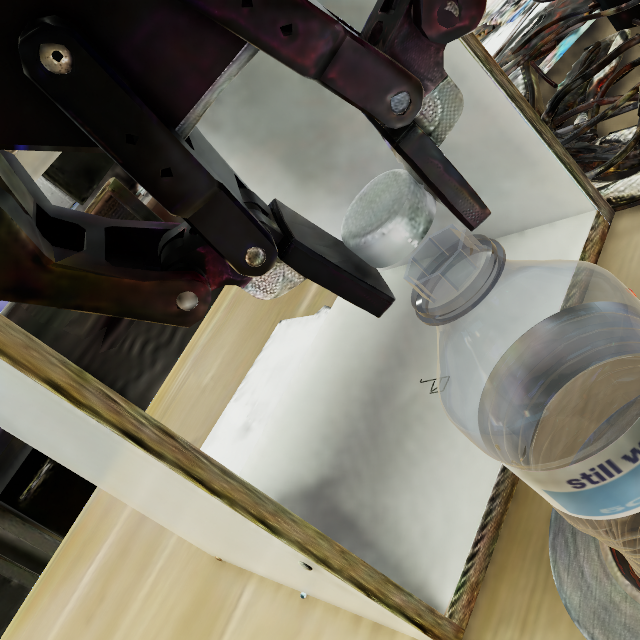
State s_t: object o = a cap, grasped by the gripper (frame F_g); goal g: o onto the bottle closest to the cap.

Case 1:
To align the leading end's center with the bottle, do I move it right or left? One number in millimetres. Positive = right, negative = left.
2.0

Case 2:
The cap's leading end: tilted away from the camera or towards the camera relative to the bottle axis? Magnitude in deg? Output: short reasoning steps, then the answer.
If it were straight, the cap would be seen about 68° from end-on
It's seen about 61° from end-on
Its rear end leans 68 - 61 = 7° towards the camera, so its leading end points away from the camera
Answer: 7° away

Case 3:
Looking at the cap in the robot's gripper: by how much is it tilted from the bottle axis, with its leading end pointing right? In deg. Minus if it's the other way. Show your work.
Leading end at [399, 228]
10 mm back along its center line: [374, 207]
If it were straight, that would be at [375, 204]
The difference has a component of 2.5 px left
At about 3.78 px/mm, that's 2.5 / 3.78 = 0.7 mm
Its rear end leans asin(0.7 / 10) = 4° that way, so its leading end points right
Answer: 4

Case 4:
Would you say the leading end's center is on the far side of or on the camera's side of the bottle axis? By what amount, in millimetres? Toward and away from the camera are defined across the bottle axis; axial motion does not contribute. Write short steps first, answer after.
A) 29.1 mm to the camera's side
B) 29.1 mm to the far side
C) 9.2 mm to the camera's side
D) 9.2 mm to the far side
Leading end at [399, 228], bottle at [434, 253]
Gap along the axis ≈ 8.3 mm
Pushed straight on, it lands at [418, 248]
Its miss has a component of 14.5 px away from the camera
Scale that way ≈ 1.57 px/mm
Offset = 14.5 / 1.57 = 9.2 mm
Answer: D

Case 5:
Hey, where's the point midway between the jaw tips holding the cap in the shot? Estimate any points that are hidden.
[420, 250]

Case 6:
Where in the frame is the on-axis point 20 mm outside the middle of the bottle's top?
[384, 203]

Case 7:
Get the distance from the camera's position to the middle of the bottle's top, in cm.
18.0 cm

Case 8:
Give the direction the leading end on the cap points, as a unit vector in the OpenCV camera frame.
[0.72, 0.50, 0.48]
